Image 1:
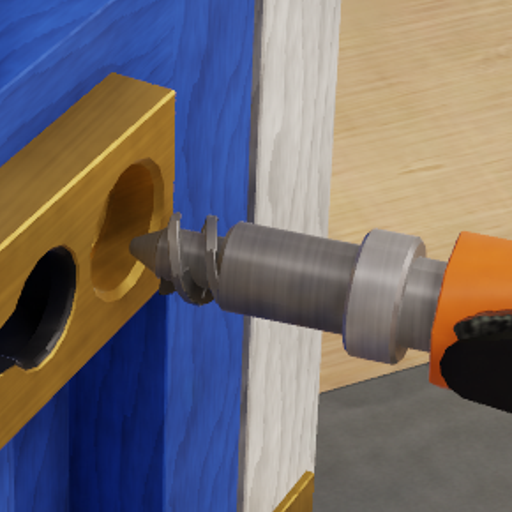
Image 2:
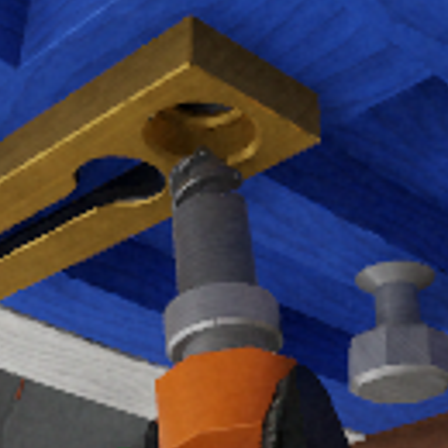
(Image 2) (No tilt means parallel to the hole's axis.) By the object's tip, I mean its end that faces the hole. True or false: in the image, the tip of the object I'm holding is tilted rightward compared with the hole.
False
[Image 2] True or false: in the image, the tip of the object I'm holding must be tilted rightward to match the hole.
True
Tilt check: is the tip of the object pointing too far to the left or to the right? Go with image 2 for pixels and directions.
left
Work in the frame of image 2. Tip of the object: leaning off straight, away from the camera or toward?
Away
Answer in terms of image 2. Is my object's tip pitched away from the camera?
Yes.
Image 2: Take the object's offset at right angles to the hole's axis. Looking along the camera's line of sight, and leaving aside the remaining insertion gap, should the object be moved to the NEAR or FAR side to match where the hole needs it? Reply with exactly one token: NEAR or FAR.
NEAR
